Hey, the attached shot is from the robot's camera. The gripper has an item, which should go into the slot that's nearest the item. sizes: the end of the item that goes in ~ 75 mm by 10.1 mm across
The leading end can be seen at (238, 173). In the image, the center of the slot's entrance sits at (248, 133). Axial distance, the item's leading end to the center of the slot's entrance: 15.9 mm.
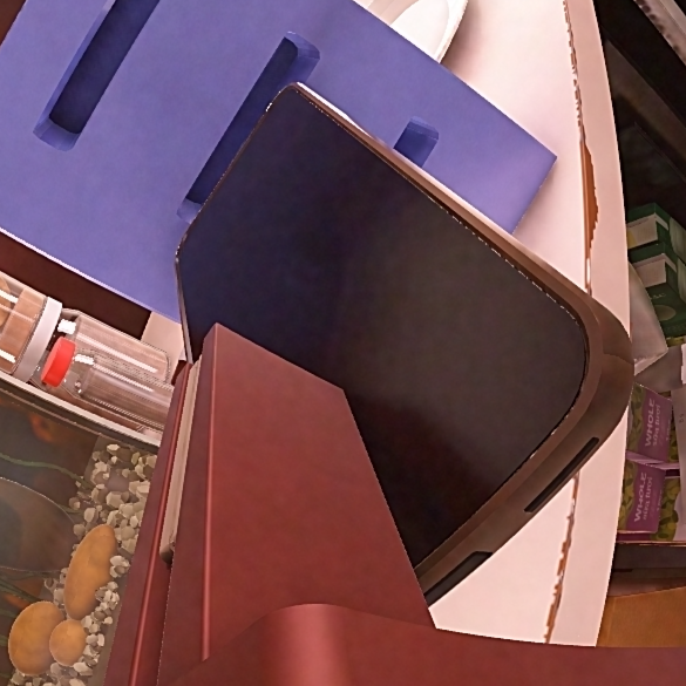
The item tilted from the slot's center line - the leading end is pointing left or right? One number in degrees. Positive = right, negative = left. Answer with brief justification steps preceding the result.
Leading end at (238, 173)
50 mm back along its center line: (268, 235)
If it were straight, that would be at (267, 222)
The difference has a component of 1.0 px right
At about 3.75 px/mm, that's 1.0 / 3.75 = 0.3 mm
Its tail end leans asin(0.3 / 50) = 0° that way
Answer: 0
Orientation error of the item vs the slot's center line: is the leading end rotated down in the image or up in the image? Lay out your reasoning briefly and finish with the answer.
Leading end at (238, 173)
50 mm back along its center line: (268, 235)
If it were straight, that would be at (267, 222)
The difference has a component of 13.6 px down in the image
At about 3.56 px/mm, that's 13.6 / 3.56 = 3.8 mm
Its tail end leans asin(3.8 / 50) = 4° that way, so its leading end points up in the image
Answer: up
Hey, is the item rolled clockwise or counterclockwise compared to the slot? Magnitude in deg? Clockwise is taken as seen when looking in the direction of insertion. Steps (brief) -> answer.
Across its leading end, its midline runs from (190, 246) to (290, 95)
Matched to the slot, that would run from (191, 246) to (289, 95)
So it's rolled about 1° clockwise
Answer: clockwise, 1 degree
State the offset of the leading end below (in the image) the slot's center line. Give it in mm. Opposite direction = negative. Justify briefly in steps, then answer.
Leading end at (238, 173), slot at (248, 133)
Gap along the axis ≈ 15.9 mm
Pushed straight in, it lands at (232, 162)
Its miss has a component of 27.7 px down in the image
Scale that way ≈ 2.65 px/mm
Offset = 27.7 / 2.65 = 10.5 mm
Answer: 10.5
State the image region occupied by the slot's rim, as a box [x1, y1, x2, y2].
[174, 28, 324, 234]
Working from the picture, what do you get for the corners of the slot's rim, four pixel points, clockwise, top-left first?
(289, 28), (324, 52), (210, 234), (174, 215)
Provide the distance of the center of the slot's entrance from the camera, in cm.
21.2 cm
